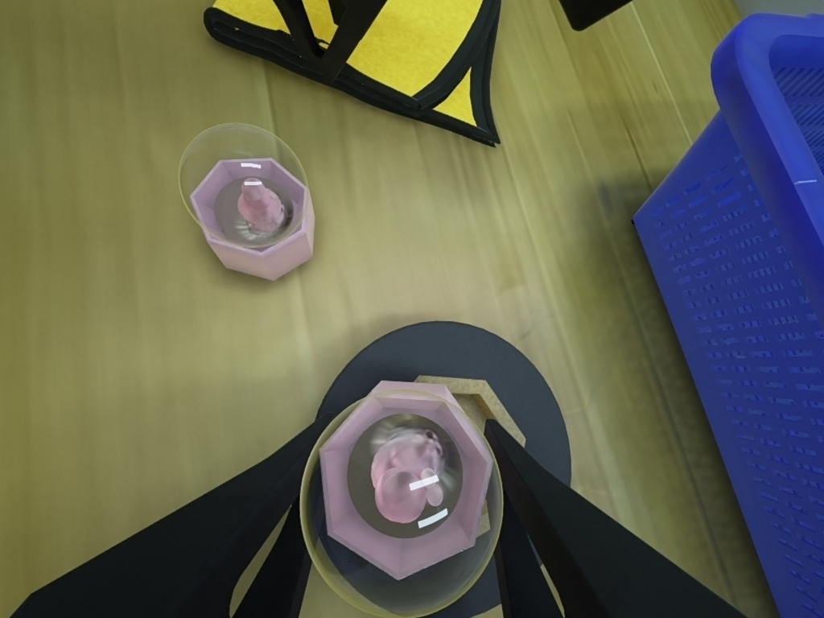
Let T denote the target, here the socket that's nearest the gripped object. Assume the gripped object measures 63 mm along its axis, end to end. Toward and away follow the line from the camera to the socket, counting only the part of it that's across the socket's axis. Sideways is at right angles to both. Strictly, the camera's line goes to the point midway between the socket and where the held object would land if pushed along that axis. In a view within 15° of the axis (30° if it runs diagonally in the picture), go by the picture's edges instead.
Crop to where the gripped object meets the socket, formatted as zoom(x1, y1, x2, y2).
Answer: zoom(160, 158, 620, 618)
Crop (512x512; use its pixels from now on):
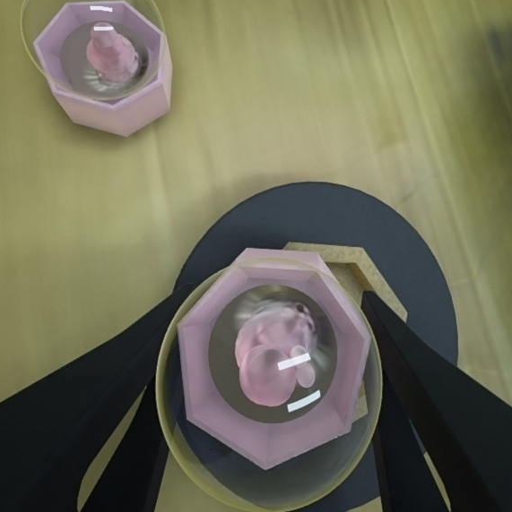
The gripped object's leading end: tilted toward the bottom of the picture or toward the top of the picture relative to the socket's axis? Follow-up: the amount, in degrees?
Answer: 8 deg up
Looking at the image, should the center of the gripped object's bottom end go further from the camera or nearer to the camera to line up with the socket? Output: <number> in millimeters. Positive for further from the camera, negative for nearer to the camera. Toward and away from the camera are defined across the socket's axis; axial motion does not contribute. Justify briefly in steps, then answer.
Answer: Leading end at [277, 326], socket at [324, 331]
Gap along the axis ≈ 10.6 mm
Pushed straight in, it lands at [269, 322]
Its miss has a component of 54.5 px nearer to the camera
Scale that way ≈ 2.91 px/mm
Offset = 54.5 / 2.91 = 18.7 mm
So: 18.7
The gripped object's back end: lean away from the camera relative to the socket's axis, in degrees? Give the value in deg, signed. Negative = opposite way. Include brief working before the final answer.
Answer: Leading end at [277, 326]
50 mm back along its center line: [270, 375]
If it were straight, that would be at [341, 361]
The difference has a component of 58.7 px nearer to the camera
At about 5.26 px/mm, that's 58.7 / 5.26 = 11.2 mm
Its back end leans asin(11.2 / 50) = 13° that way, so its leading end points further from the camera
So: -13
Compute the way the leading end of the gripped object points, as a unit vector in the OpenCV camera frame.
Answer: [0.02, 0.22, 0.98]
